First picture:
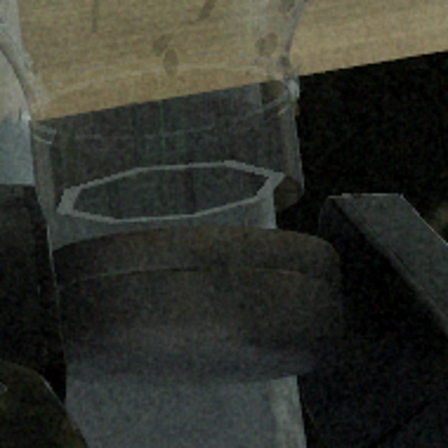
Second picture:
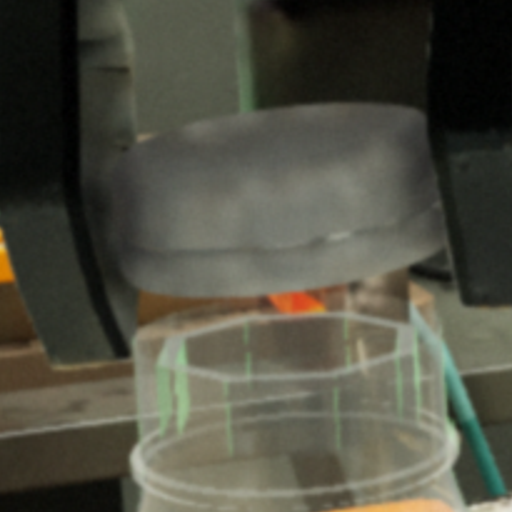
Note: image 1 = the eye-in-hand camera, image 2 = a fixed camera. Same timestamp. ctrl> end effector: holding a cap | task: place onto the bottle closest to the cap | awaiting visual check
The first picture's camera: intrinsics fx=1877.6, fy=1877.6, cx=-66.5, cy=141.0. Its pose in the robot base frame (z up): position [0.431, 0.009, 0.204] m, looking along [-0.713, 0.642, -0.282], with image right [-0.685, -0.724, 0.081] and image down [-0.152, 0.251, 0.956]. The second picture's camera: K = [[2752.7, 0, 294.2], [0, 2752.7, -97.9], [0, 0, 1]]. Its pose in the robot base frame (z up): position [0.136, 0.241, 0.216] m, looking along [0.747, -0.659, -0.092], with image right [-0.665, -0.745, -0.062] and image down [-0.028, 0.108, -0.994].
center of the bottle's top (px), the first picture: (168, 194)
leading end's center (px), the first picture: (186, 259)
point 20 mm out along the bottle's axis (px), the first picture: (195, 414)
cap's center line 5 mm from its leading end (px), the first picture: (189, 315)
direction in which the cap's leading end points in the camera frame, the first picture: [-0.02, -0.96, 0.27]
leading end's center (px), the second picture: (289, 253)
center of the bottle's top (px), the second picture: (287, 344)
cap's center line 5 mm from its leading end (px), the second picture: (281, 191)
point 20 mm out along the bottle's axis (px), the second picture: (271, 90)
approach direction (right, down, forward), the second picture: [0.06, 0.99, 0.09]
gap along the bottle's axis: 6.7 mm
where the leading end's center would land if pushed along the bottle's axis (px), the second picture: (294, 336)
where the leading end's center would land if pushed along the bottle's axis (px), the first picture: (177, 186)
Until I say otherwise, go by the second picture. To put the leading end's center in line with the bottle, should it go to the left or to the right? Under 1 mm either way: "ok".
ok
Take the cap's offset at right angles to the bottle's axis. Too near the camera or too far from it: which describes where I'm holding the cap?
Too far from it.
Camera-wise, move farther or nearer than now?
Nearer
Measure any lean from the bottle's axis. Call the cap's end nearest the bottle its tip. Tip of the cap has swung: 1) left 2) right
2
